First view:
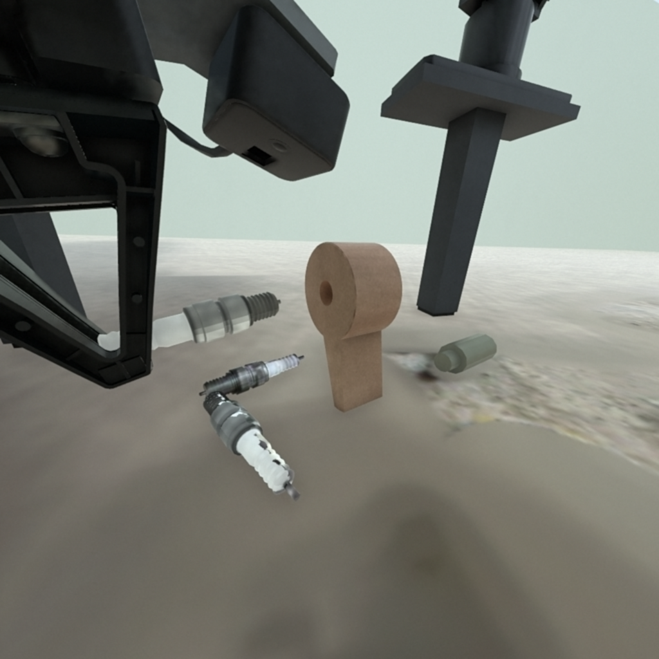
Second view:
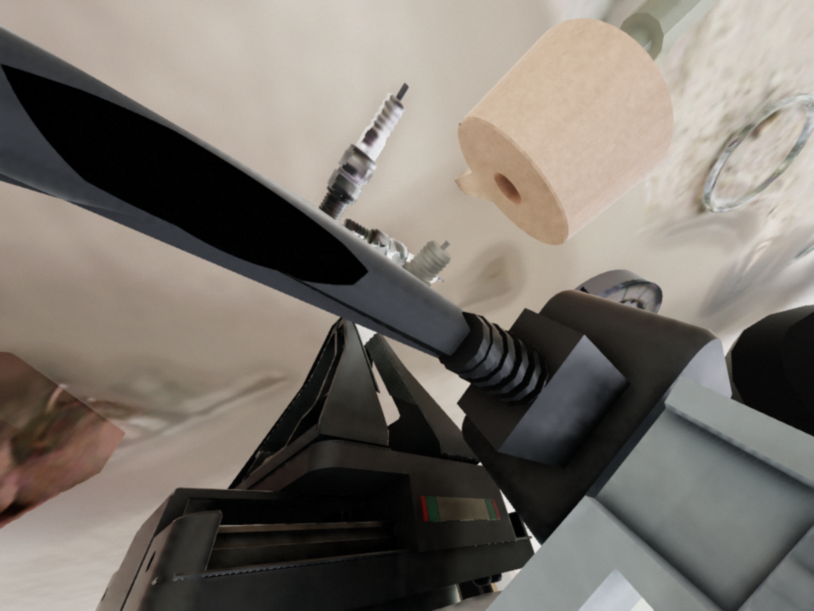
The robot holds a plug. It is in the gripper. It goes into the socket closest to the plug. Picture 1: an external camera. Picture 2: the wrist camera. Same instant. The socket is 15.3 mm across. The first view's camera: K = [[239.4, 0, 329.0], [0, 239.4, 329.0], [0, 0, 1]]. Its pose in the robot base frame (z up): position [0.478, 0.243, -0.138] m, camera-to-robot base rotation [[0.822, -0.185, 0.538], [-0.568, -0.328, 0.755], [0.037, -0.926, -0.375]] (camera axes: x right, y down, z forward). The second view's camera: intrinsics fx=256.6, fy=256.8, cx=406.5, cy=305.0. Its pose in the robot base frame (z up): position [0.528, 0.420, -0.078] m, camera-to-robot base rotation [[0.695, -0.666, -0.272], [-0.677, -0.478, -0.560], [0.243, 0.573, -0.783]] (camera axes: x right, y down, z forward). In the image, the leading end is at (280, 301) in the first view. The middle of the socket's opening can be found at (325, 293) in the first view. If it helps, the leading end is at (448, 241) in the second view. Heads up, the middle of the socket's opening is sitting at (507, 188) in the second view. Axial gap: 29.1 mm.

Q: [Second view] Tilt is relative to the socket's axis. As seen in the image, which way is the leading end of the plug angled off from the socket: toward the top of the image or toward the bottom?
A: top
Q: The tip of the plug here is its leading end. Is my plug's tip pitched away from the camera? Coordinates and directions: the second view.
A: No.
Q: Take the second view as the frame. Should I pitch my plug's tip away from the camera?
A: Yes.
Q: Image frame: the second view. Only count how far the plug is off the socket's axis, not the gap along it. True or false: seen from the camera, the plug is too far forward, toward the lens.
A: False
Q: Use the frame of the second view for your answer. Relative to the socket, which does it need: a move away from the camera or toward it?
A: toward
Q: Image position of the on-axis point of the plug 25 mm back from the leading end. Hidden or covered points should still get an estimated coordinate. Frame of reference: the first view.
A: (235, 313)
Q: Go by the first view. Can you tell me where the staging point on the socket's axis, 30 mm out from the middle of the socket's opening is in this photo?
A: (278, 298)
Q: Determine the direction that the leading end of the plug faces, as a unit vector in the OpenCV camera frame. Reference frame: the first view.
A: [0.77, -0.31, 0.57]
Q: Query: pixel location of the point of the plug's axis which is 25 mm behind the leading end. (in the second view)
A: (409, 282)
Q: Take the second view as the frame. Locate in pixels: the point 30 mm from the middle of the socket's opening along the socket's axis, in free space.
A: (447, 243)
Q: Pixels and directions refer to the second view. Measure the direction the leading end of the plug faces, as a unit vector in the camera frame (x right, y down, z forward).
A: [0.65, -0.65, -0.40]
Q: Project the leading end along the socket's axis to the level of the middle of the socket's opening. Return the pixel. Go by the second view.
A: (506, 189)
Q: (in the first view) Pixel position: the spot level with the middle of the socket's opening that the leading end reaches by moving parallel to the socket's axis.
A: (326, 296)
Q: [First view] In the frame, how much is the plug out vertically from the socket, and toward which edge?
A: 1.6 mm, toward the bottom edge
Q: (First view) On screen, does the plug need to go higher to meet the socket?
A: Yes
